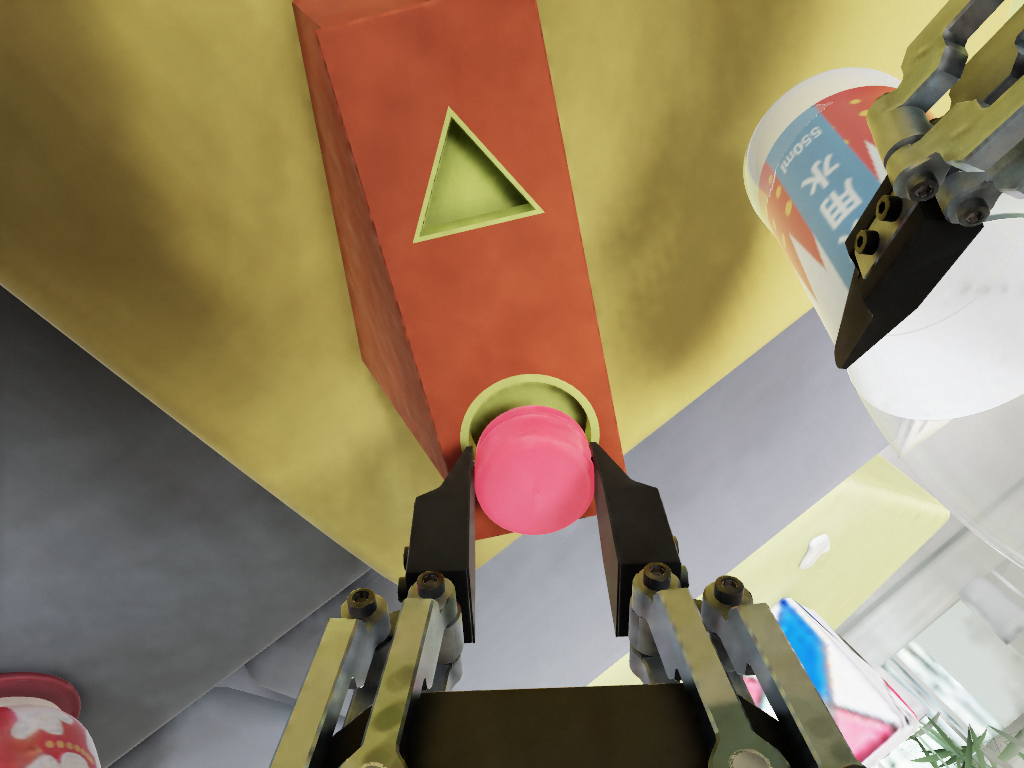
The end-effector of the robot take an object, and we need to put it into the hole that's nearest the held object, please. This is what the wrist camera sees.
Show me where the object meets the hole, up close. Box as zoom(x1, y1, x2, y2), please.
zoom(440, 340, 650, 550)
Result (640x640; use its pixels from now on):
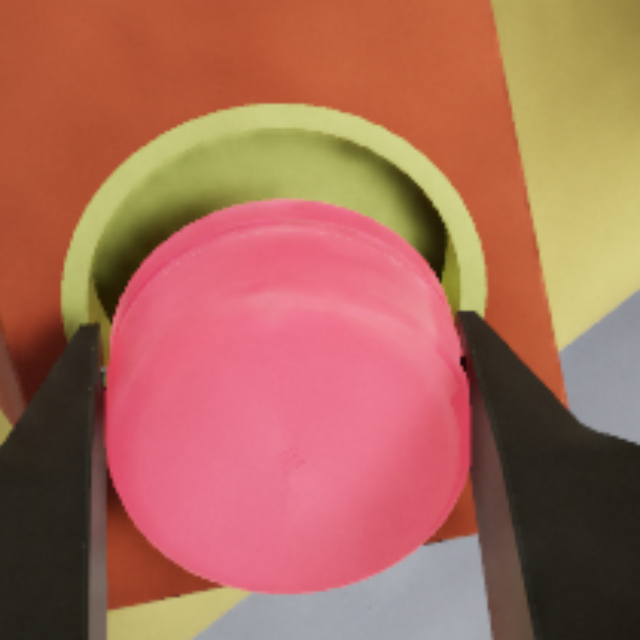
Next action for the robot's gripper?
Swing the object's tail end 4.0° nearer to the camera, pivoting on its leading end. Shift the object 2 mm nearer to the camera. Then push it straight in.
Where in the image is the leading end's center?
(282, 346)
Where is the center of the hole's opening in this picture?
(274, 299)
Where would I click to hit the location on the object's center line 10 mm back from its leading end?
(287, 408)
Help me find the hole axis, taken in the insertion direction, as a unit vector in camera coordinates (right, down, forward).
[-0.03, -0.40, 0.92]
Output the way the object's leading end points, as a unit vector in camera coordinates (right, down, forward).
[-0.03, -0.46, 0.89]
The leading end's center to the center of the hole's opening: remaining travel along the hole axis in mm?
5 mm
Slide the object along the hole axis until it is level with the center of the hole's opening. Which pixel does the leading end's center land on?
(278, 319)
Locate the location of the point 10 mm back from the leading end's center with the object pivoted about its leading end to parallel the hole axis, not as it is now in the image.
(288, 401)
